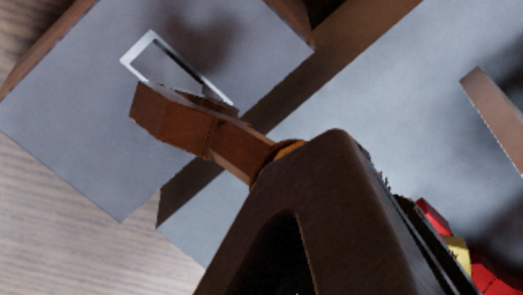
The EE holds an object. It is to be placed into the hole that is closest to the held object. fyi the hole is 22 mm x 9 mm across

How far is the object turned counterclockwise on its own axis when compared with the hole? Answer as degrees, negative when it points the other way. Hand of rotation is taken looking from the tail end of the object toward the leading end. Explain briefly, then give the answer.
Across its leading end, its midline runs from (166, 121) to (176, 87)
Matched to the hole, that would run from (159, 118) to (182, 90)
So it's rolled about 24° counterclockwise
=> 24
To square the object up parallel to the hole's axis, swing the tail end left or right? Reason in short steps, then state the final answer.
Leading end at (171, 104)
30 mm back along its center line: (224, 139)
If it were straight, that would be at (160, 175)
The difference has a component of 57.6 px right
At about 5.38 px/mm, that's 57.6 / 5.38 = 10.7 mm
Its tail end leans asin(10.7 / 30) = 21° that way, so its leading end points left
=> Left
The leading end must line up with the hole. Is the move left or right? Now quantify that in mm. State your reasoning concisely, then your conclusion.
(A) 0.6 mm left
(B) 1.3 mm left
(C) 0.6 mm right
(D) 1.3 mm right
Leading end at (171, 104), hole at (177, 82)
Gap along the axis ≈ 10.5 mm
Pushed straight in, it lands at (174, 84)
Its miss has a component of 2.6 px left
Scale that way ≈ 4.34 px/mm
Offset = 2.6 / 4.34 = 0.6 mm
=> C
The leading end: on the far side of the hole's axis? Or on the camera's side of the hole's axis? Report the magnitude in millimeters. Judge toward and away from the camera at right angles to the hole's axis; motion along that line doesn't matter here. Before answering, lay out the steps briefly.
Leading end at (171, 104), hole at (177, 82)
Gap along the axis ≈ 10.5 mm
Pushed straight in, it lands at (174, 84)
Its miss has a component of 2.6 px away from the camera
Scale that way ≈ 3.92 px/mm
Offset = 2.6 / 3.92 = 0.7 mm
=> 0.7 mm to the far side
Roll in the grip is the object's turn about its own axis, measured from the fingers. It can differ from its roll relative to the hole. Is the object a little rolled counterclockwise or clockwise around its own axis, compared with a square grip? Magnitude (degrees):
24° counterclockwise
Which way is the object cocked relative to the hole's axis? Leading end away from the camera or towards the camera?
Away
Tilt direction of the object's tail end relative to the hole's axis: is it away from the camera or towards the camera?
Towards
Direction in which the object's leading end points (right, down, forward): [-0.42, -0.23, 0.88]
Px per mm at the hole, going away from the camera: 3.9
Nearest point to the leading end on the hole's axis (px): (174, 102)
